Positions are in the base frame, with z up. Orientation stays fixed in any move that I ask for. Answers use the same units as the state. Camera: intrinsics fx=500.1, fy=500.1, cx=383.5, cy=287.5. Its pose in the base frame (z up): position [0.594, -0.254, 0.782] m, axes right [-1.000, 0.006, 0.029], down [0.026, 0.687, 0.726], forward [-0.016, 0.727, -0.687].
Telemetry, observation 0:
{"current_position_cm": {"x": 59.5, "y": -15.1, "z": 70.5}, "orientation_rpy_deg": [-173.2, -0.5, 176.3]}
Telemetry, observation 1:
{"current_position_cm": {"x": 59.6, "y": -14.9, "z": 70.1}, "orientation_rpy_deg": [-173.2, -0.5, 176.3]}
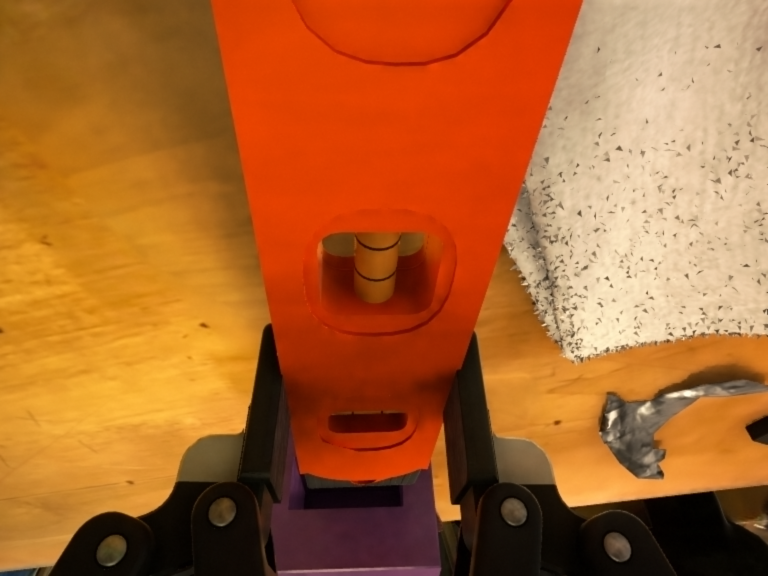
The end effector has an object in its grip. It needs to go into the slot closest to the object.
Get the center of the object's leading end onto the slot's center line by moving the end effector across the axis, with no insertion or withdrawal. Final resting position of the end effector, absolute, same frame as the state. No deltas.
{"x": 60.2, "y": -14.9, "z": 69.7}
